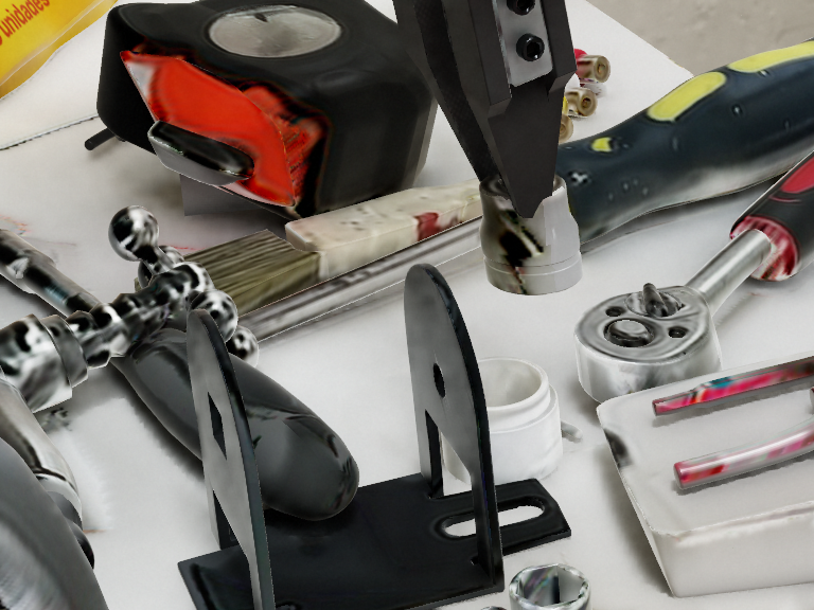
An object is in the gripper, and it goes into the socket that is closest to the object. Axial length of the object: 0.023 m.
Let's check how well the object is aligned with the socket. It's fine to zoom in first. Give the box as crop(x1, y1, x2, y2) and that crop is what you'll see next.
crop(430, 200, 720, 490)
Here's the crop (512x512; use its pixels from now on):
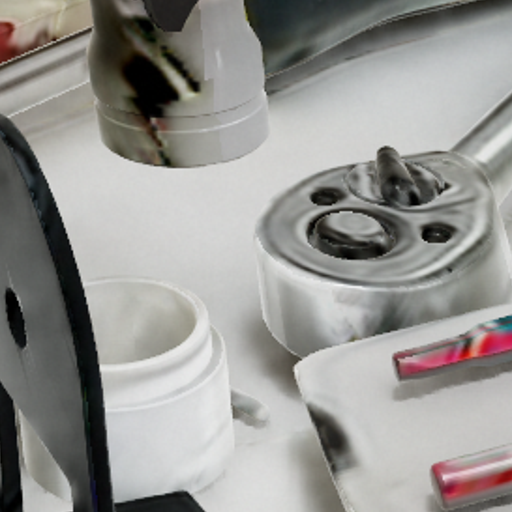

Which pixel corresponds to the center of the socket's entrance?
(114,321)

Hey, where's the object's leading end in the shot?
(184,136)

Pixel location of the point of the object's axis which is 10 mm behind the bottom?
(179,62)

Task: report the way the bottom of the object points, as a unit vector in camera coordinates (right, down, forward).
[0.09, 0.88, 0.46]

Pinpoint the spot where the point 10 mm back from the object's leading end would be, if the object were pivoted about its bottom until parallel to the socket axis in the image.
(180,62)

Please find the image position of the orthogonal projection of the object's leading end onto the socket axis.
(101,115)

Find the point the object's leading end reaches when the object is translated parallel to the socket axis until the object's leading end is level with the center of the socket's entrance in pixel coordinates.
(196,343)

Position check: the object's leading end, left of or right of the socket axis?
Right

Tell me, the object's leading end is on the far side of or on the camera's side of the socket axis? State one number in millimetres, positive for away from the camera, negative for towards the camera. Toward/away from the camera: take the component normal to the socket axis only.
-7

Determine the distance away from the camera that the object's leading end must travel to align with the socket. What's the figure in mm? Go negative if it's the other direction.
7
